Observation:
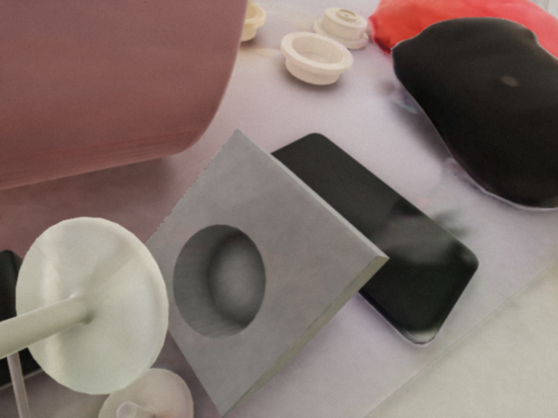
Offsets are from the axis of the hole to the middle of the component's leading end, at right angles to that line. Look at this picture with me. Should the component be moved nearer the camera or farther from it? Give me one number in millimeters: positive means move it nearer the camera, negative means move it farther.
+1.9 mm
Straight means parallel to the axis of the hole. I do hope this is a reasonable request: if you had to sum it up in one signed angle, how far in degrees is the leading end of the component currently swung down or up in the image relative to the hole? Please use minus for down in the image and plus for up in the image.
+13°
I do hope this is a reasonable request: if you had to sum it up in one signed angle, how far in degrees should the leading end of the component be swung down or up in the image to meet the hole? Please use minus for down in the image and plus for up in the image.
-13°
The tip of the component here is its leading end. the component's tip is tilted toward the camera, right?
no
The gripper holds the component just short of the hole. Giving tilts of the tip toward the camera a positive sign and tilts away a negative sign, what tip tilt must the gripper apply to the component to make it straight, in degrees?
+9°
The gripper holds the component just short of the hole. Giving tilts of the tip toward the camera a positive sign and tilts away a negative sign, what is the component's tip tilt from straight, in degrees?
-9°
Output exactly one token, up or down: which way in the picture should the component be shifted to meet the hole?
up
